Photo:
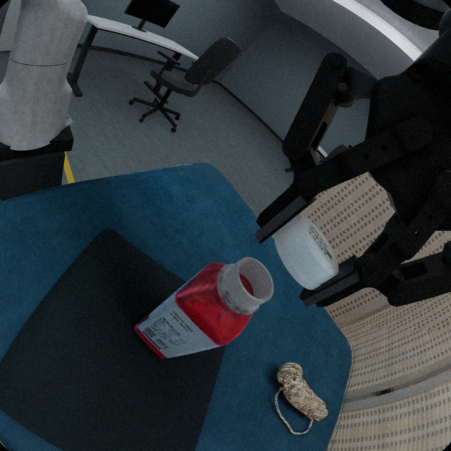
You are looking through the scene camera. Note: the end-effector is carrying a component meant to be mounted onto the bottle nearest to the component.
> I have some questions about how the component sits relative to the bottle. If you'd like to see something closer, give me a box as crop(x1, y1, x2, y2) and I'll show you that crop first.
crop(220, 220, 350, 350)
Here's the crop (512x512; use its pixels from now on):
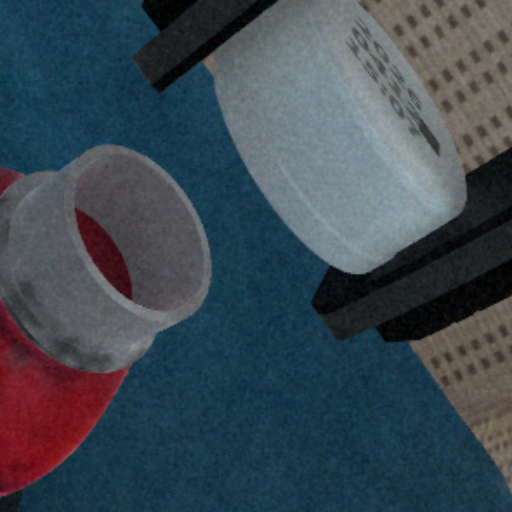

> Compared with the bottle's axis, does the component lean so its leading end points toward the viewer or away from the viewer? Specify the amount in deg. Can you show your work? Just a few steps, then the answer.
If it were straight, the component would be seen about 64° from end-on
It's seen about 69° from end-on
Its rear end leans 69 - 64 = 5° away from the viewer, so its leading end points toward the viewer
Final answer: 5° toward

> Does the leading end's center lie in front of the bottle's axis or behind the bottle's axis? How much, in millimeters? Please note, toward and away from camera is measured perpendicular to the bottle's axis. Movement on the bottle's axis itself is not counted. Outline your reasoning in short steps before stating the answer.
Leading end at x=301, y=152, bottle at x=143, y=229
Gap along the axis ≈ 34.4 mm
Pushed straight on, it lands at x=144, y=249
Its miss has a component of 8.9 px toward the viewer
Scale that way ≈ 3.67 px/mm
Offset = 8.9 / 3.67 = 2.4 mm
Final answer: 2.4 mm in front

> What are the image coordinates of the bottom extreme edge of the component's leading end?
x=373, y=266

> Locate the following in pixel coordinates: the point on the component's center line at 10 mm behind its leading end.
x=356, y=115

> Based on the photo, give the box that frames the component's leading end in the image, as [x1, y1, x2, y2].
[211, 39, 379, 275]

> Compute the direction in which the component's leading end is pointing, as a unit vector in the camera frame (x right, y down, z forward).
[-0.64, 0.58, 0.50]

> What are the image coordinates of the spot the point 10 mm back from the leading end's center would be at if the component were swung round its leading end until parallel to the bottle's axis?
x=354, y=117
